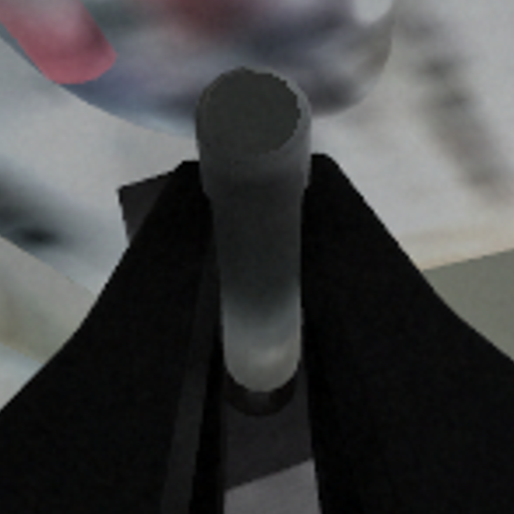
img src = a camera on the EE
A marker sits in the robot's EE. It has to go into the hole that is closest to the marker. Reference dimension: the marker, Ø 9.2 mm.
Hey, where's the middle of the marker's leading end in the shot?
[262, 356]

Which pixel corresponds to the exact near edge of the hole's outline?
[259, 417]

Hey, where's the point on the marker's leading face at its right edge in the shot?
[299, 356]

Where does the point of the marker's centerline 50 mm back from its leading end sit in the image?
[255, 192]

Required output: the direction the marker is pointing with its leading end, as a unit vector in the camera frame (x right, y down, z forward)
[0.00, 0.47, 0.88]

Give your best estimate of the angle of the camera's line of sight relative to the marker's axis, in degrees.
16.3 degrees

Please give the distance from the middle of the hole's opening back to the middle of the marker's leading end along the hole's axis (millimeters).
15.3 mm

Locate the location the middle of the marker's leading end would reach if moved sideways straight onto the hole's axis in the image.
[258, 337]

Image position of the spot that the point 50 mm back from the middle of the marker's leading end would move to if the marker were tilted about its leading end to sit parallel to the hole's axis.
[261, 156]

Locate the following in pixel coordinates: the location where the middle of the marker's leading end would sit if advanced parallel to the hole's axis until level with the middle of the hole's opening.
[262, 397]

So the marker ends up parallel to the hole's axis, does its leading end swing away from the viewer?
No

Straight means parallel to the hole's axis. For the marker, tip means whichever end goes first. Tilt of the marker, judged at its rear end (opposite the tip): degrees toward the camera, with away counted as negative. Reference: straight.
4.1°

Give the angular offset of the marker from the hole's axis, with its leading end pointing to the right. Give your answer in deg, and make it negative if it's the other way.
0.7

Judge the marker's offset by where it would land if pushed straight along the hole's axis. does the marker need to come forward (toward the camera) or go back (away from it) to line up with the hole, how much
back, 2.5 mm

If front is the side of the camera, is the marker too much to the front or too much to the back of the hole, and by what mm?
Too much to the front, 2.5 mm.
